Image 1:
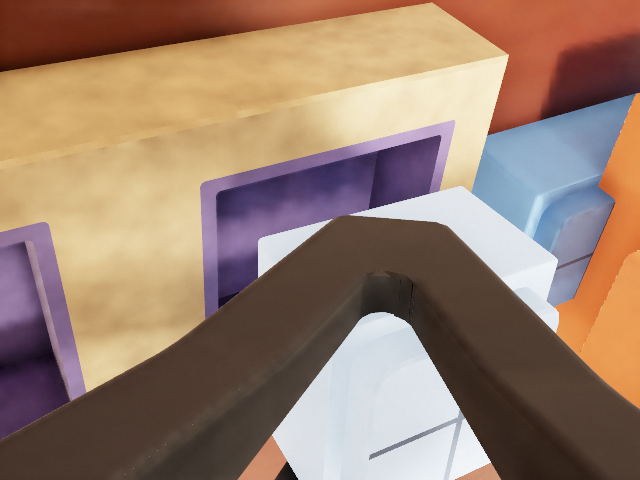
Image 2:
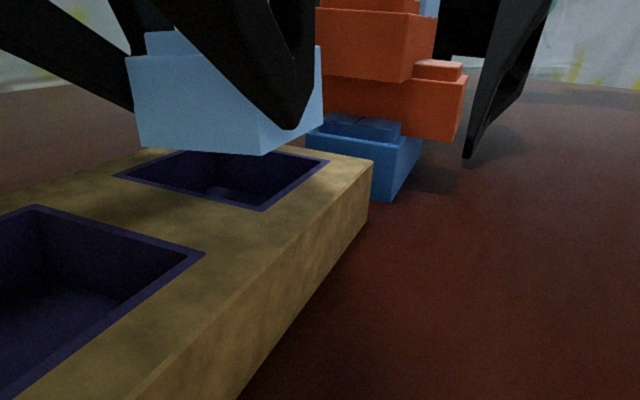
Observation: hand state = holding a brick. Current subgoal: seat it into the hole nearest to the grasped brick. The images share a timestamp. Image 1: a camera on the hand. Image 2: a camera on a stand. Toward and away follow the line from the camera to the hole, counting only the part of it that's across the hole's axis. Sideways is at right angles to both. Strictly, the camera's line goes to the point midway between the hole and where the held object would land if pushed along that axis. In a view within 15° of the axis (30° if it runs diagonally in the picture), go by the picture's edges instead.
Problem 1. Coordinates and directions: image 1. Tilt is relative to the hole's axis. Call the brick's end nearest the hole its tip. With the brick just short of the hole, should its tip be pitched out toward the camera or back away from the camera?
Out toward the camera

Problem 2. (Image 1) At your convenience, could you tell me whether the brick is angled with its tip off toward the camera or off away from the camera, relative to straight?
Away

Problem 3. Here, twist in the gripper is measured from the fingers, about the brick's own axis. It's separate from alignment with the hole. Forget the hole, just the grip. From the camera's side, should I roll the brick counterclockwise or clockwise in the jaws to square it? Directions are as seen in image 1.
counterclockwise

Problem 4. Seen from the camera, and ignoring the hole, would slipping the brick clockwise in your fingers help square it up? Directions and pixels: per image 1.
No

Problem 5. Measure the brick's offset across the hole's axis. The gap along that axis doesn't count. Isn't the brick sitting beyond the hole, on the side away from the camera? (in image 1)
Yes

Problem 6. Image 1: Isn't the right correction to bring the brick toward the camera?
Yes
